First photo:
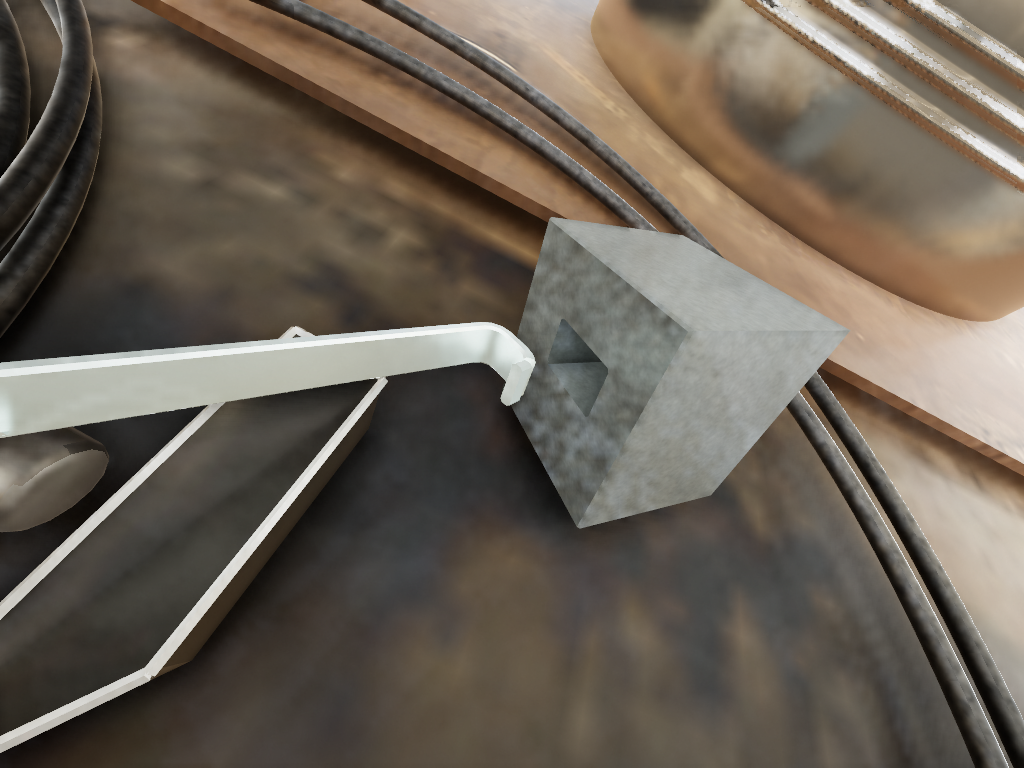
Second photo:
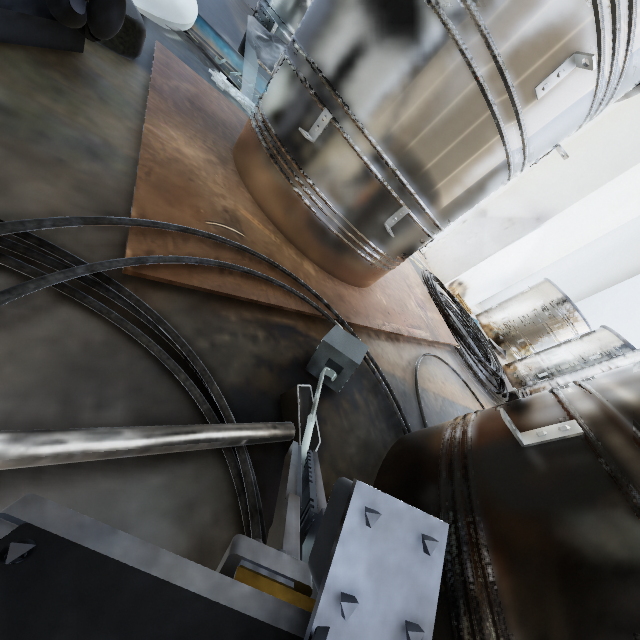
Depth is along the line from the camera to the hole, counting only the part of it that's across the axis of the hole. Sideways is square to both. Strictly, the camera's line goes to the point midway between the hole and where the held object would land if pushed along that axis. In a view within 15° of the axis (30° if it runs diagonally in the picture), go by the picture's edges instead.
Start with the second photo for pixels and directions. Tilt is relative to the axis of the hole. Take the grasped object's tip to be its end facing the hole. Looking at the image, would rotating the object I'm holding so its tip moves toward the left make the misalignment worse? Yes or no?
Yes

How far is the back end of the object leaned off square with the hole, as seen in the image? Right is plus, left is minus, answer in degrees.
15°

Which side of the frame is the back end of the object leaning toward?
Right

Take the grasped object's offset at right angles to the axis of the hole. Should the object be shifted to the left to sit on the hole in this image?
No

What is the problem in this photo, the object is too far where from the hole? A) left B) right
A

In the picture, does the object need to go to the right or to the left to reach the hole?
It needs to go to the right.

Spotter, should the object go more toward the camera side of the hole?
No
